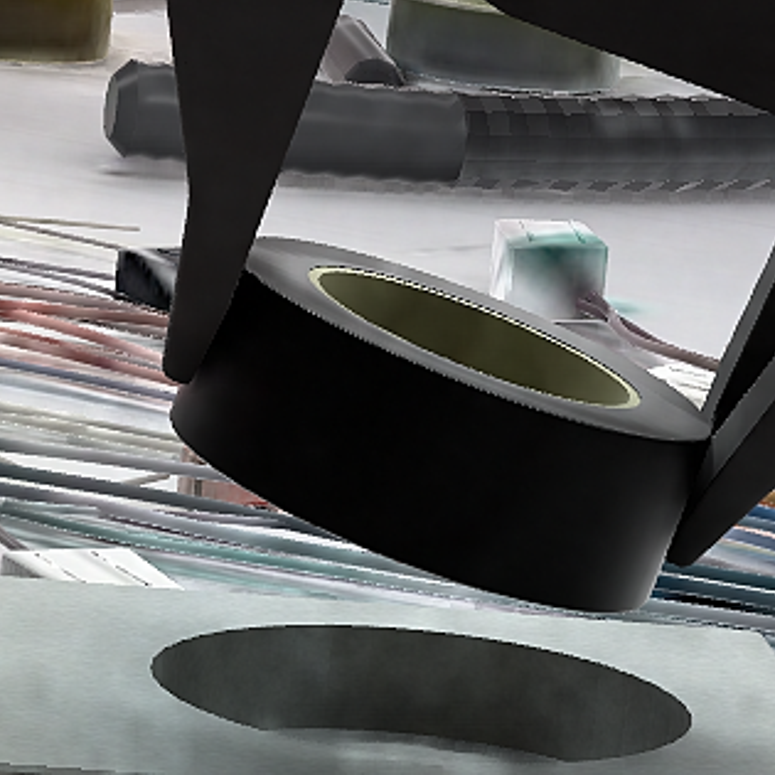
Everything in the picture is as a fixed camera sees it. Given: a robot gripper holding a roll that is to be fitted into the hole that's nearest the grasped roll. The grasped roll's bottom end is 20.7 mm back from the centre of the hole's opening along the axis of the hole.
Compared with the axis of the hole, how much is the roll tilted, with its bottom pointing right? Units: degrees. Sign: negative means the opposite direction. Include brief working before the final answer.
Bottom at [407, 508]
20 mm back along its center line: [471, 344]
If it were straight, that would be at [424, 332]
The difference has a component of 47.7 px right
At about 9.0 px/mm, that's 47.7 / 9.0 = 5.3 mm
Its upper end leans asin(5.3 / 20) = 15° that way, so its bottom points left
Answer: -15
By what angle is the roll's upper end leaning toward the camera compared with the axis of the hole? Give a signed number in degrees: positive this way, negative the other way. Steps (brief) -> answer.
If it were straight, the roll would be seen about 78° from end-on
It's seen about 78° from end-on
Its upper end leans 78 - 78 = 0°
Answer: 0
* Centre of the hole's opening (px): [421, 691]
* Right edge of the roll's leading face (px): [647, 599]
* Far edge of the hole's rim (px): [426, 630]
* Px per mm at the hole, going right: 8.9
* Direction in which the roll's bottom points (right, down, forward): [-0.35, 0.92, 0.17]
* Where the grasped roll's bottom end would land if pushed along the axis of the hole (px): [389, 687]
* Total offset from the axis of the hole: 3.6 mm
